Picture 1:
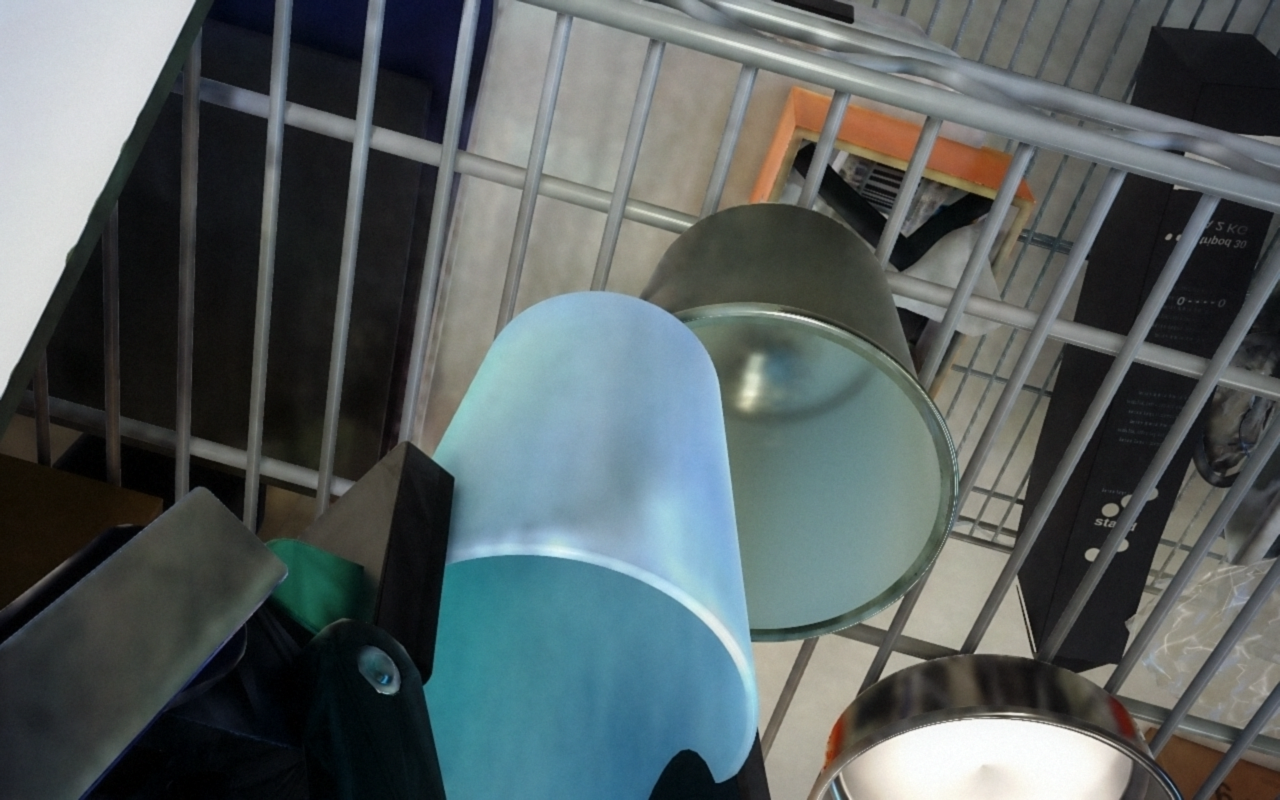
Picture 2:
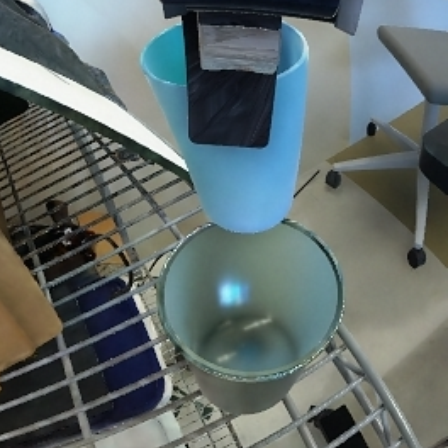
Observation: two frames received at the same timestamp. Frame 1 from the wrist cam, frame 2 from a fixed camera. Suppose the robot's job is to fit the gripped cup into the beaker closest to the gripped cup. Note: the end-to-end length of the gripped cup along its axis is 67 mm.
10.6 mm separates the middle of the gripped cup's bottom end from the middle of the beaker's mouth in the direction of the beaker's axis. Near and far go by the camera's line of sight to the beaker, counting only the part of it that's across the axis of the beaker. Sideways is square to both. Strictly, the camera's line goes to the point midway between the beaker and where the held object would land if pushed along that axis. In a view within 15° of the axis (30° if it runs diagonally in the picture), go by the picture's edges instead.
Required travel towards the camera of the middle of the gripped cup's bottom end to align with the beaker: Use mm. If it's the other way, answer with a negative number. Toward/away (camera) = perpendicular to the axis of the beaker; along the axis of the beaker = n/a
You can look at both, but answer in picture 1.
-22
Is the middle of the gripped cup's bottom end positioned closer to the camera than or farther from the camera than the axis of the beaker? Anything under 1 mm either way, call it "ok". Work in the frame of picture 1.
Closer
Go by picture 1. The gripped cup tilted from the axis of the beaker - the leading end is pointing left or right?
Left
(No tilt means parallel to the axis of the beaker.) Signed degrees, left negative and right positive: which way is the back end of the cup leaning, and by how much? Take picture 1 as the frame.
+5°
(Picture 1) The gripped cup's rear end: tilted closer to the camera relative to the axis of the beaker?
No
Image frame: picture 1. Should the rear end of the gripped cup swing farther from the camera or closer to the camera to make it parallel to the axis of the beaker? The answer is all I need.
Closer
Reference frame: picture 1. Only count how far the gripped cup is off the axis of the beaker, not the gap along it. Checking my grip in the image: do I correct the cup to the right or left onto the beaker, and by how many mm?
Right, 28 mm
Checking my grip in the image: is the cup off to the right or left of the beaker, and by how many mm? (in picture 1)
Left, 28 mm
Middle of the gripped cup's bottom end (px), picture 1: [601, 391]
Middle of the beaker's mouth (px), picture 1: [748, 490]
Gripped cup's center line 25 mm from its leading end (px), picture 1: [585, 486]
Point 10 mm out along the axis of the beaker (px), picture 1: [744, 524]
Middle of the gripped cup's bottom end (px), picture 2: [246, 196]
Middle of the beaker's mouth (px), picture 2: [251, 283]
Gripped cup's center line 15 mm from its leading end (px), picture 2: [244, 169]
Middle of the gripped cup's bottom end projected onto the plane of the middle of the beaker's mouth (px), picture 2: [247, 215]
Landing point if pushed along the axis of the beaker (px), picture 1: [611, 359]
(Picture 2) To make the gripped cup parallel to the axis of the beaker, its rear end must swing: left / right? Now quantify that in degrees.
1 degree left
